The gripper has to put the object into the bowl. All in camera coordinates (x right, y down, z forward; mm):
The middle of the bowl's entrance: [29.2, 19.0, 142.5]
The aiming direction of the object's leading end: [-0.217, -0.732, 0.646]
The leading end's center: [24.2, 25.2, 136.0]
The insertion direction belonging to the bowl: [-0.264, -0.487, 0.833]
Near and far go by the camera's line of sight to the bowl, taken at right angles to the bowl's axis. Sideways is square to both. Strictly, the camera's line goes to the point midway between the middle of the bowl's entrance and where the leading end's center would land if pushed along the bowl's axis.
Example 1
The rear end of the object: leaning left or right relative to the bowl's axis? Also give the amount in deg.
11 deg left
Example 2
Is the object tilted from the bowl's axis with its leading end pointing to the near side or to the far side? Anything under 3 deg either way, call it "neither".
near side
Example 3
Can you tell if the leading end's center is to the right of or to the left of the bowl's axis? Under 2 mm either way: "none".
left
